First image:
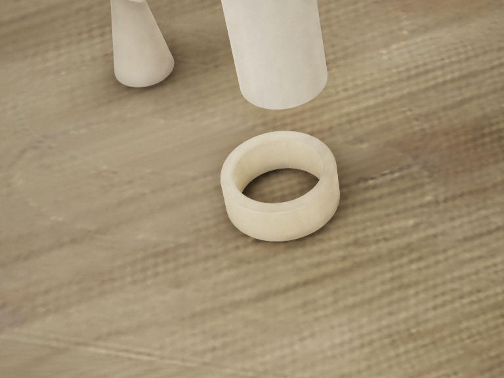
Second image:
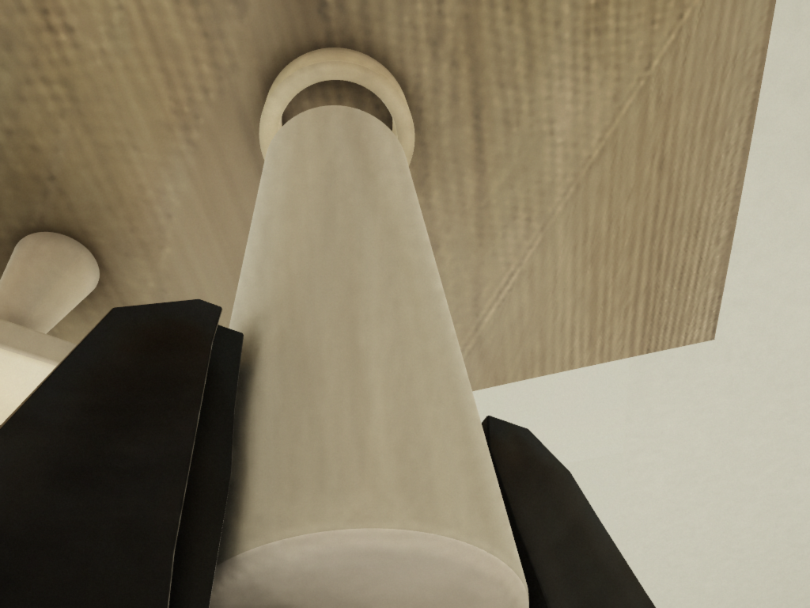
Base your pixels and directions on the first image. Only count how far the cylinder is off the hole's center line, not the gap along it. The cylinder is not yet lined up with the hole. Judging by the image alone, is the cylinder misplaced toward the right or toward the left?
Toward the right
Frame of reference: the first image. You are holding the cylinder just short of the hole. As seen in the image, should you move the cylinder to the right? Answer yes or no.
No
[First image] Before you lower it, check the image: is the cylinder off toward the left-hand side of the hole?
No
